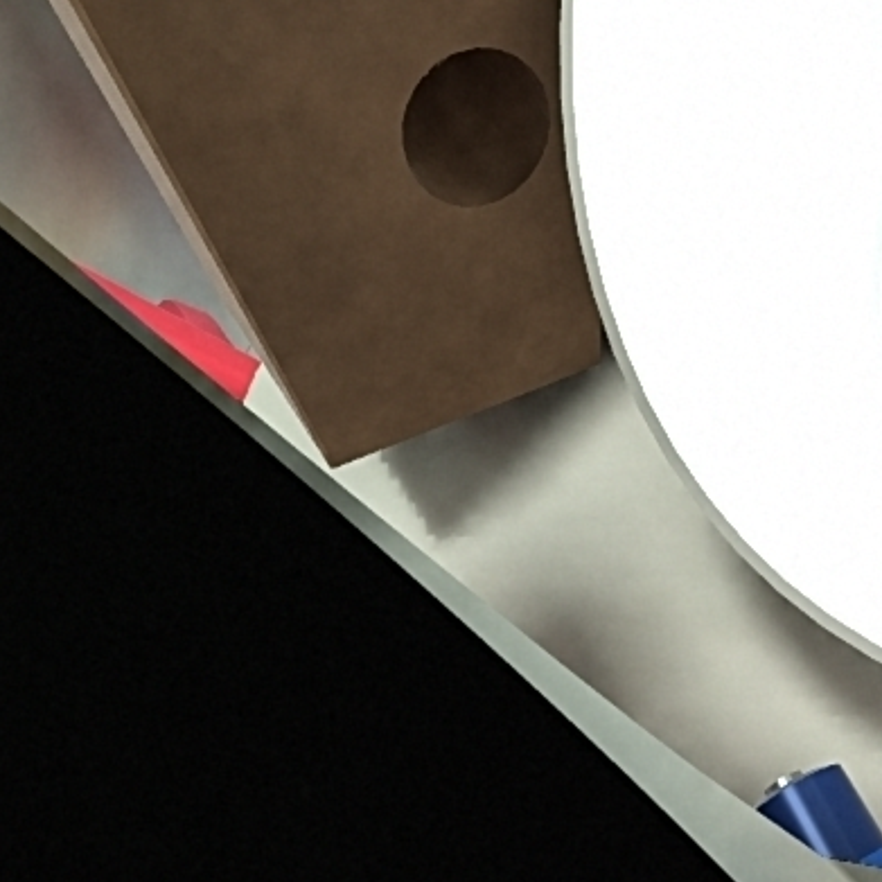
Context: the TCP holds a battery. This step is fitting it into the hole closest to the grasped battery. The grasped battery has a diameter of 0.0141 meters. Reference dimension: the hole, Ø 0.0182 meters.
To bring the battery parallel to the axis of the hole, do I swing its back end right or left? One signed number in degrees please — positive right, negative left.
1.0

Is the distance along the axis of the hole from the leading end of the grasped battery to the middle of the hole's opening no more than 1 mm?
No

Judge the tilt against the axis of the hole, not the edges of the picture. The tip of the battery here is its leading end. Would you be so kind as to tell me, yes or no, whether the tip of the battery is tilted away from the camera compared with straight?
Yes

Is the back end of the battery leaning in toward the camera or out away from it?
toward

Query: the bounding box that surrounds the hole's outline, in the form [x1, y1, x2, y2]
[402, 47, 550, 207]

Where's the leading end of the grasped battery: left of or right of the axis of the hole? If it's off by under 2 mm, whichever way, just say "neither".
Left

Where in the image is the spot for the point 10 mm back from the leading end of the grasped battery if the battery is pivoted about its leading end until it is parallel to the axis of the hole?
(827, 850)

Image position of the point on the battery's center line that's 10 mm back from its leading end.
(825, 851)

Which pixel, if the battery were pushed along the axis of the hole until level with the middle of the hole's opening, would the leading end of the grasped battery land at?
(421, 226)

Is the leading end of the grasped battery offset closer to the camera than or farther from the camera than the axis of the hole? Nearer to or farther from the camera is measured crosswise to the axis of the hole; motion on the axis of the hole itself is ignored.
Farther

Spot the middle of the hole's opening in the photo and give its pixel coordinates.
(479, 133)

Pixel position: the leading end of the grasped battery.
(782, 781)

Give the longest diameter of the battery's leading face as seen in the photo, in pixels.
98

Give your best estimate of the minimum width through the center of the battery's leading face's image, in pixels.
16

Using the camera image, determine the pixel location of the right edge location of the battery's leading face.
(824, 755)
